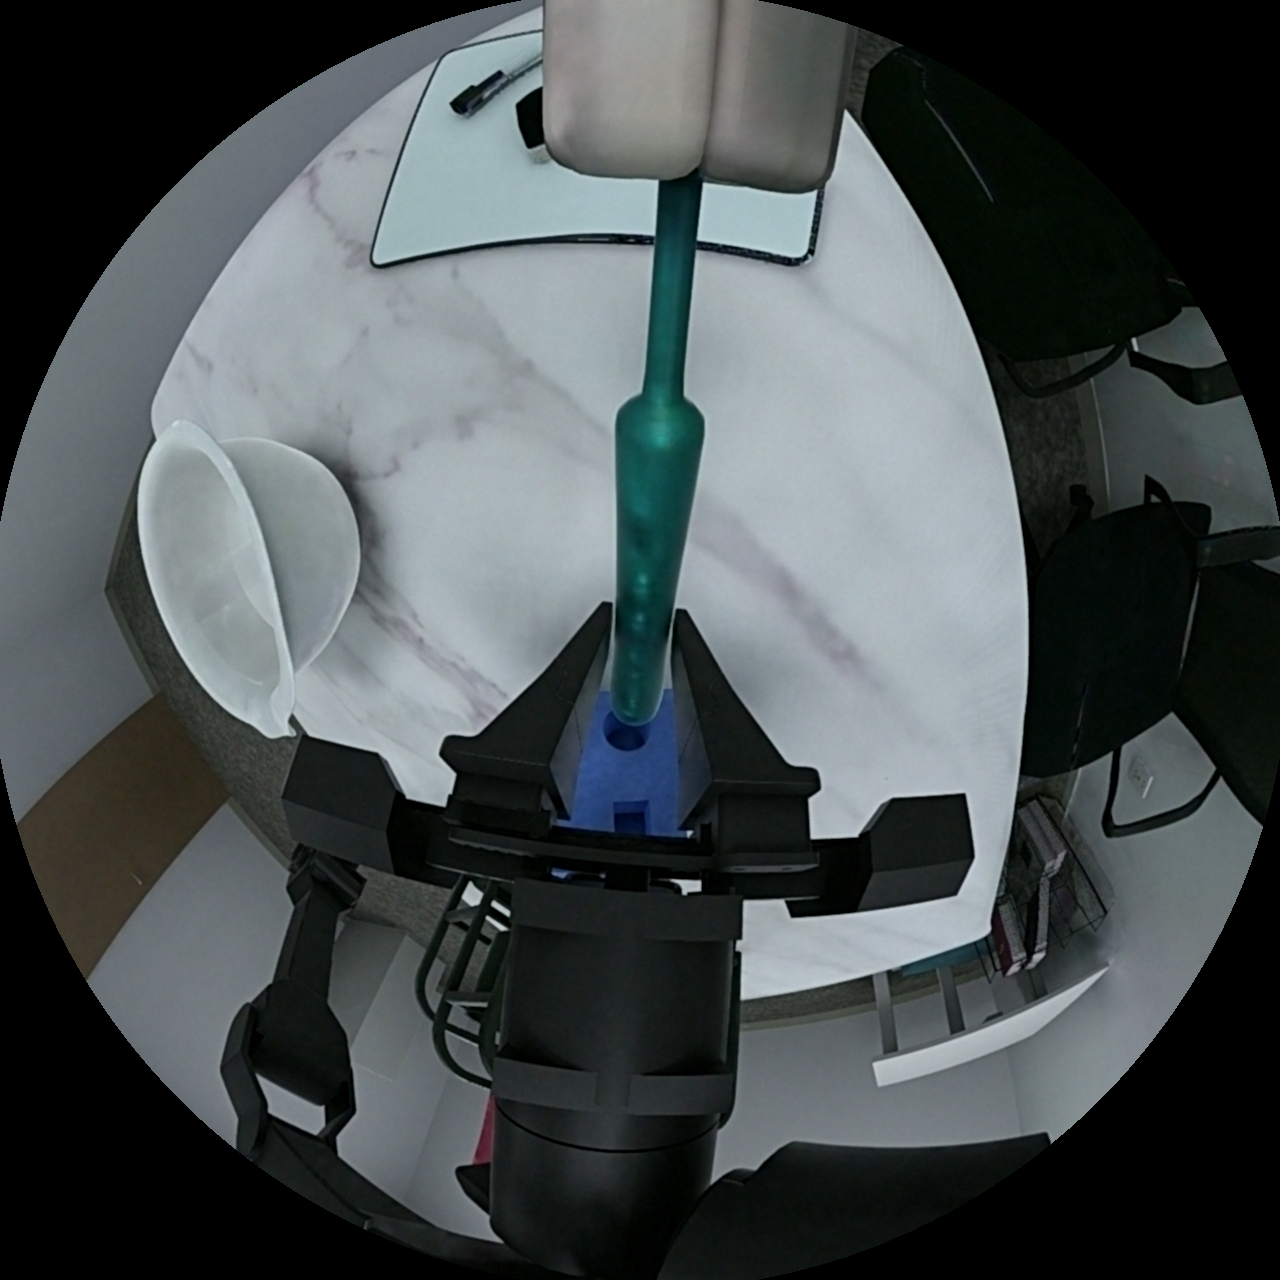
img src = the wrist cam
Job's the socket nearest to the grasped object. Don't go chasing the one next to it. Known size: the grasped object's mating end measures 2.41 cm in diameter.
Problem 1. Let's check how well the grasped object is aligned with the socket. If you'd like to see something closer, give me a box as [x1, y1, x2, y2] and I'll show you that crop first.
[510, 590, 740, 820]
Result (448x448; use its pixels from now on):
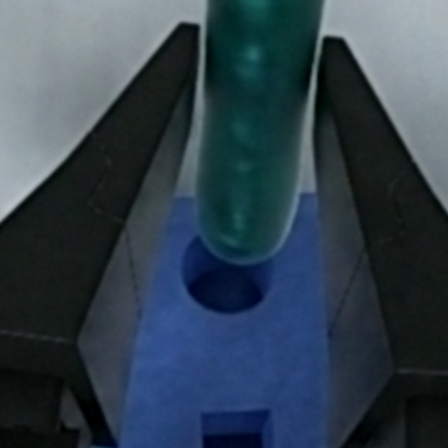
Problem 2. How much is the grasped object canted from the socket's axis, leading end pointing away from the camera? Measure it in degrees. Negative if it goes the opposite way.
0
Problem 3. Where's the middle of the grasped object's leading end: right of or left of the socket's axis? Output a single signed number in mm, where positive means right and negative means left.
+3
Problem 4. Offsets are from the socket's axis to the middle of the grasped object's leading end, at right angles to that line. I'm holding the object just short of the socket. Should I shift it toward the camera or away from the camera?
I should shift it away from the camera.
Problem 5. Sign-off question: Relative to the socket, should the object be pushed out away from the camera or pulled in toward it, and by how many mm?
Out away from the camera, 3 mm
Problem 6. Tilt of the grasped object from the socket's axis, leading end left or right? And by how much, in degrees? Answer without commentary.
right, 1°
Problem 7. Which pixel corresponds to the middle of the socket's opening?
(227, 269)
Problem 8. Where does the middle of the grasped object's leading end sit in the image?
(242, 225)
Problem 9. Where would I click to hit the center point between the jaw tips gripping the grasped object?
(270, 40)
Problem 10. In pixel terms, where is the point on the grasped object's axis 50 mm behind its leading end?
(252, 123)
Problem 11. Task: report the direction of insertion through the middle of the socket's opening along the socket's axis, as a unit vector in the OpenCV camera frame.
[-0.06, 0.54, 0.84]
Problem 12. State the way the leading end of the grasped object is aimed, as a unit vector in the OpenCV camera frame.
[-0.05, 0.54, 0.84]
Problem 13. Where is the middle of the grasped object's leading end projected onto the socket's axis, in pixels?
(233, 212)
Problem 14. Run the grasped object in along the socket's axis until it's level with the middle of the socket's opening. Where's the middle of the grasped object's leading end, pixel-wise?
(235, 280)
